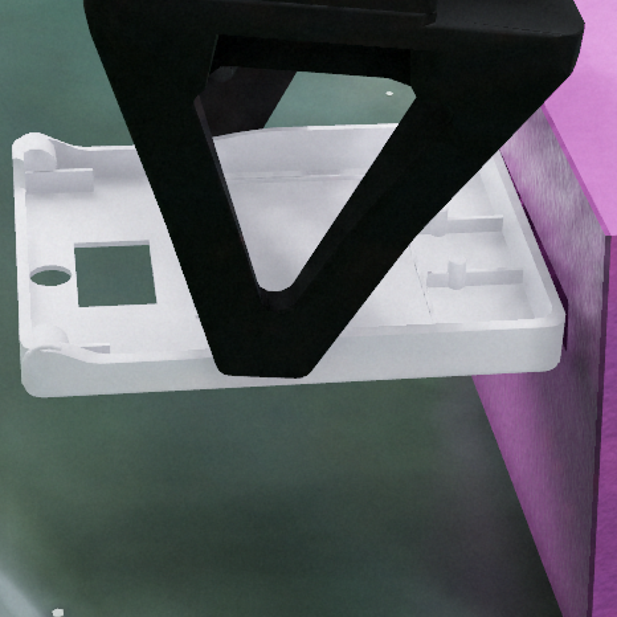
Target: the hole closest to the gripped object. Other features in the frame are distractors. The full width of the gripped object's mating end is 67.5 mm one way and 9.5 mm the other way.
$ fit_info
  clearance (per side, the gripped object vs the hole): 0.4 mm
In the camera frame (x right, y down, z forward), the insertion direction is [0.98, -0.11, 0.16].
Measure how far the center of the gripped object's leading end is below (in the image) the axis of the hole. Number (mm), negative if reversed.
+3.0

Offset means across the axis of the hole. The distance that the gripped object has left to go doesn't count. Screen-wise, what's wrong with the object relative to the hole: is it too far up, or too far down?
It's too far down on the screen.

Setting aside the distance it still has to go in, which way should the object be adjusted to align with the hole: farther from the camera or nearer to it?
Farther

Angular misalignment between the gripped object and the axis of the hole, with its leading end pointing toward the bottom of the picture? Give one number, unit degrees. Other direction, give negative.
+4

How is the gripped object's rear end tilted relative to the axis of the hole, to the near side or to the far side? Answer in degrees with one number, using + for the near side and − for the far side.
+1
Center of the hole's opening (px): [520, 220]
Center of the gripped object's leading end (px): [523, 237]
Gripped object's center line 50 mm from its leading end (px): [237, 249]
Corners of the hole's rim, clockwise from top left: [478, 104], [568, 302], [566, 353], [478, 151]
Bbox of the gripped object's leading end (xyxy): [484, 121, 569, 369]
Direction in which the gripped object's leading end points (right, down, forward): [0.98, -0.04, 0.18]
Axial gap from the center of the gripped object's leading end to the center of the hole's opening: 0.9 mm
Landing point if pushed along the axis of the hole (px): [529, 236]
